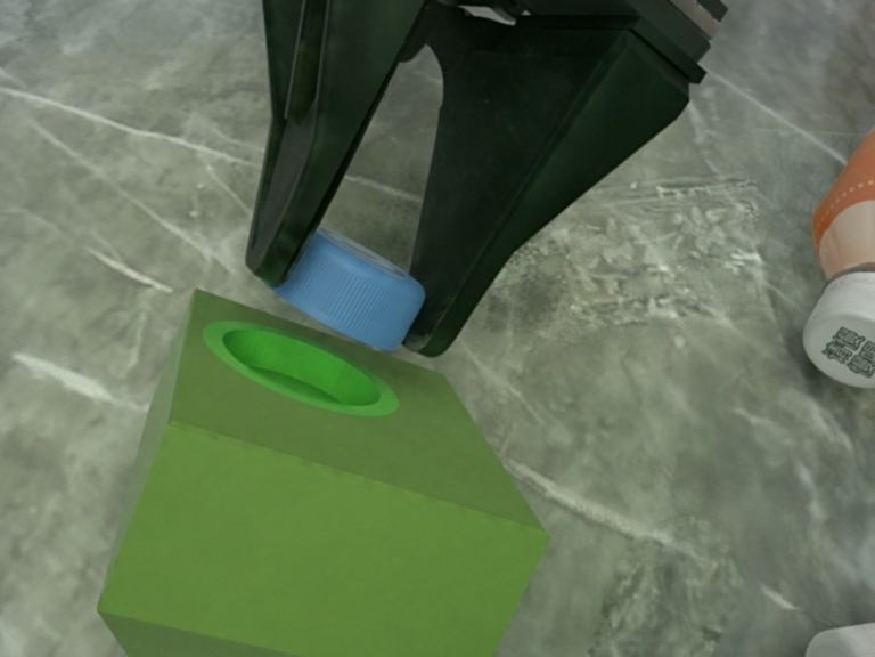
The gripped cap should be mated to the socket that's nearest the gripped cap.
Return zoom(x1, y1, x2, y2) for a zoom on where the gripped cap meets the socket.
zoom(160, 190, 430, 460)
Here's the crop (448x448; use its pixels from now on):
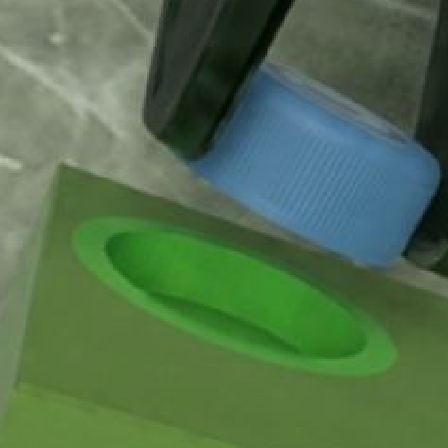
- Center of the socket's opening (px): (238, 292)
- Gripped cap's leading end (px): (281, 199)
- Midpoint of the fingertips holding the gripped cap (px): (286, 176)
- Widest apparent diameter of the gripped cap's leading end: 264 px
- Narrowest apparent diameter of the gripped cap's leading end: 43 px
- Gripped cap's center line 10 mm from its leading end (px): (319, 130)
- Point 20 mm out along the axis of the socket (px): (299, 143)
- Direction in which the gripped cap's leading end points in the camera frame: [-0.50, 0.86, 0.12]
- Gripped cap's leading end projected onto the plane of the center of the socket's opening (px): (248, 280)
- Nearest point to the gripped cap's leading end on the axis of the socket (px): (272, 208)
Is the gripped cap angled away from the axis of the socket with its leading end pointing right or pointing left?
Left
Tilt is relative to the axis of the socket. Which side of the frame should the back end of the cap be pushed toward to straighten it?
Left
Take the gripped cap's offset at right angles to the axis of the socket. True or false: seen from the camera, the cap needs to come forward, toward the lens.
True
